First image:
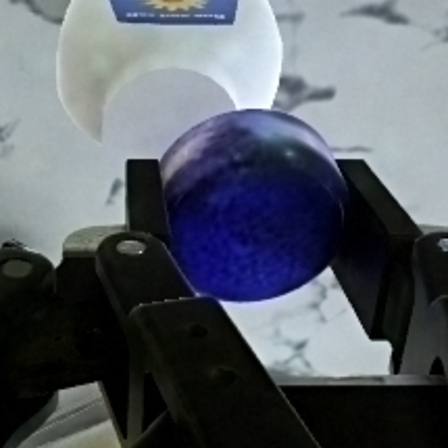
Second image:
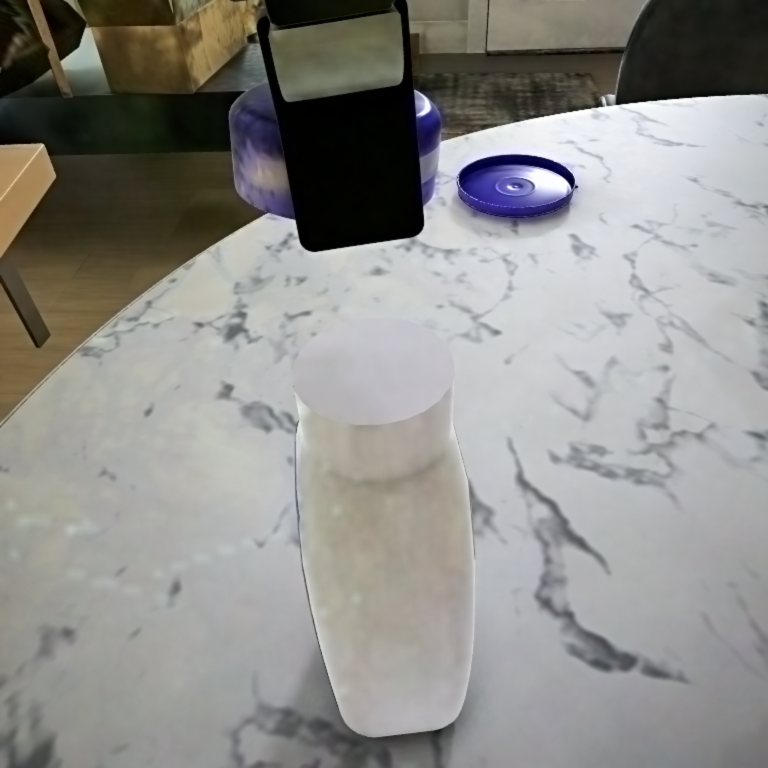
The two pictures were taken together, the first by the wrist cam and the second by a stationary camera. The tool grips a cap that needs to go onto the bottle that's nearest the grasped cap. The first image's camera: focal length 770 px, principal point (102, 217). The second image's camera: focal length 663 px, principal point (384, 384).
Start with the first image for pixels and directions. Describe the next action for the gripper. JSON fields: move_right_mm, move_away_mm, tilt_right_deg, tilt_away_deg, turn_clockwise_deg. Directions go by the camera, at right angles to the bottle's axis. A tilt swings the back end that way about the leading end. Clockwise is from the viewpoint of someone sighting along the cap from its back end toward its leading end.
{"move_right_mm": -15.2, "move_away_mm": 0.9, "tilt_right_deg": -3, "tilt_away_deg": -7, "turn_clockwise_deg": 0}
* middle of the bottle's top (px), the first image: (170, 134)
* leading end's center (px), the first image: (242, 189)
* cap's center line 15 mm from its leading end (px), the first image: (253, 232)
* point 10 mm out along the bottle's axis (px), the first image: (170, 151)
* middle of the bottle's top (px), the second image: (372, 366)
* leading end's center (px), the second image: (335, 183)
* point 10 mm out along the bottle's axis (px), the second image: (369, 330)
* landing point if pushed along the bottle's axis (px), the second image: (351, 327)
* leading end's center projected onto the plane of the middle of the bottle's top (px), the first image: (228, 123)

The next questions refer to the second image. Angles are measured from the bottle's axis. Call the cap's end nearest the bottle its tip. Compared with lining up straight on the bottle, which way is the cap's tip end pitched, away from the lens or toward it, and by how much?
Toward the lens, 4°

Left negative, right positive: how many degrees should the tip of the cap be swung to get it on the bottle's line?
6°
